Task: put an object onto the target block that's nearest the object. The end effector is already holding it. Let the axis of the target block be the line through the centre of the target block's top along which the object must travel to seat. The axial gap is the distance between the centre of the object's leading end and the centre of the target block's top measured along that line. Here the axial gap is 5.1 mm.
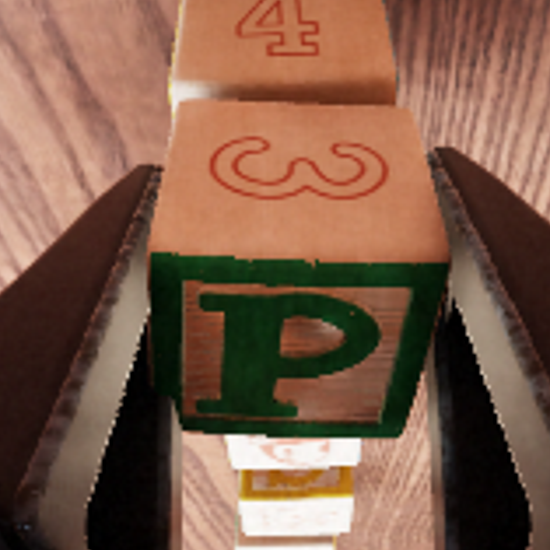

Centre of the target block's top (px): (286, 165)
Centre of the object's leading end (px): (288, 194)
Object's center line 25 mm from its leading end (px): (289, 330)
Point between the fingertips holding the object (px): (292, 208)
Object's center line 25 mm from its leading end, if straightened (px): (289, 355)
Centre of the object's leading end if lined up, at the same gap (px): (286, 192)
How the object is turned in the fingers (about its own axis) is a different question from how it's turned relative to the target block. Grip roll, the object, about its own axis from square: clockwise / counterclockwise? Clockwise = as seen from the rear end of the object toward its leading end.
Clockwise
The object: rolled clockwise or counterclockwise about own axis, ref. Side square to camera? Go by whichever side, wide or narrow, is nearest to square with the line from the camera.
Clockwise
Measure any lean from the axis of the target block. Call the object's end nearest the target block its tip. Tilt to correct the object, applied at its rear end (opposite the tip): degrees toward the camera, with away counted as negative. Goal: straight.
-11°
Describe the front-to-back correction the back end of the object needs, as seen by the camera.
Leaning away from the camera
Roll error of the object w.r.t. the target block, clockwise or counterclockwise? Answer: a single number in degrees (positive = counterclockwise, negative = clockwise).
-5
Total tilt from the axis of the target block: 11°
